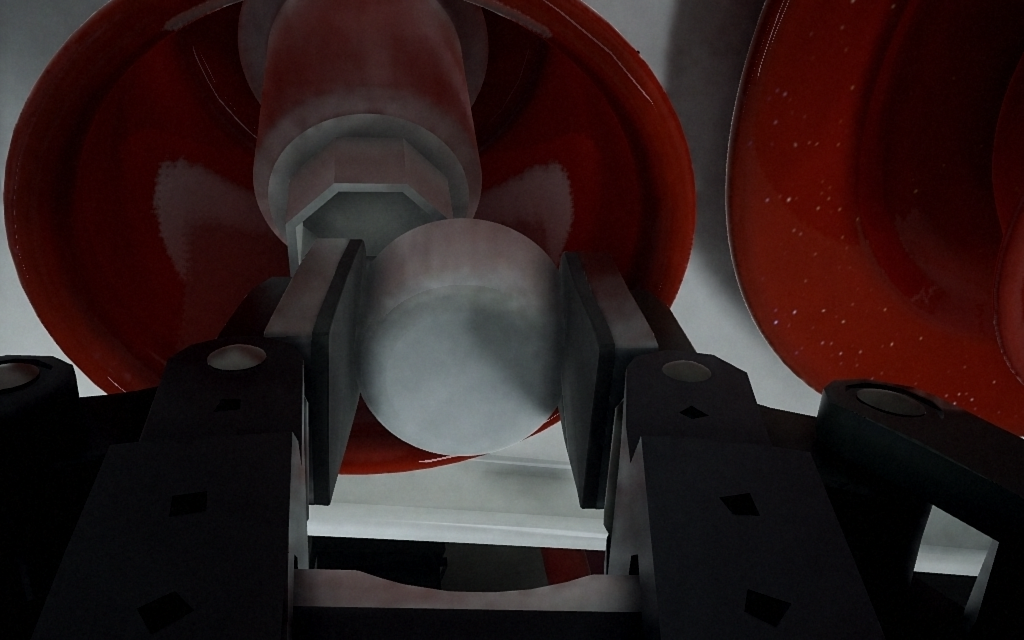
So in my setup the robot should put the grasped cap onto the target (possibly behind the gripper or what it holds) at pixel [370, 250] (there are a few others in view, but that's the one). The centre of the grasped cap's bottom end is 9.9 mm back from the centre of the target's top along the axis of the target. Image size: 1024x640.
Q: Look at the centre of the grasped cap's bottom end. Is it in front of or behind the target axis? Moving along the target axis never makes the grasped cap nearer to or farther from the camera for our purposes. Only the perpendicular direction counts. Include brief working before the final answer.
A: Leading end at (463, 318), target at (370, 250)
Gap along the axis ≈ 9.9 mm
Pushed straight on, it lands at (457, 275)
Its miss has a component of 31.5 px away from the viewer
Scale that way ≈ 4.98 px/mm
Offset = 31.5 / 4.98 = 6.3 mm
=> Behind
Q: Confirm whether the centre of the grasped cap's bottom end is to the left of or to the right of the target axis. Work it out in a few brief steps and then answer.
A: Leading end at (463, 318), target at (370, 250)
Gap along the axis ≈ 9.9 mm
Pushed straight on, it lands at (457, 275)
Its miss has a component of 85.0 px to the right
Scale that way ≈ 6.49 px/mm
Offset = 85.0 / 6.49 = 13.1 mm
=> Right
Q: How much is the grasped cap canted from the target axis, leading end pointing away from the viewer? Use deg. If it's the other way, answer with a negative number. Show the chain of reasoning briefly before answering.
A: If it were straight, the grasped cap would be seen about 44° from end-on
It's seen about 28° from end-on
Its tail end leans 44 - 28 = 16° toward the viewer, so its leading end points away from the viewer
=> +16
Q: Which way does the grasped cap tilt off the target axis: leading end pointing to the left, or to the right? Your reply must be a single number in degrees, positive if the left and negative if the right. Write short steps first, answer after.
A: Leading end at (463, 318)
10 mm back along its center line: (463, 352)
If it were straight, that would be at (470, 367)
The difference has a component of 6.2 px to the left
At about 7.12 px/mm, that's 6.2 / 7.12 = 0.9 mm
Its tail end leans asin(0.9 / 10) = 5° that way, so its leading end points to the right
=> -5
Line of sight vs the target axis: 39°
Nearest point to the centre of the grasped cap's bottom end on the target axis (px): (371, 294)
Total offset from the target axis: 14.5 mm
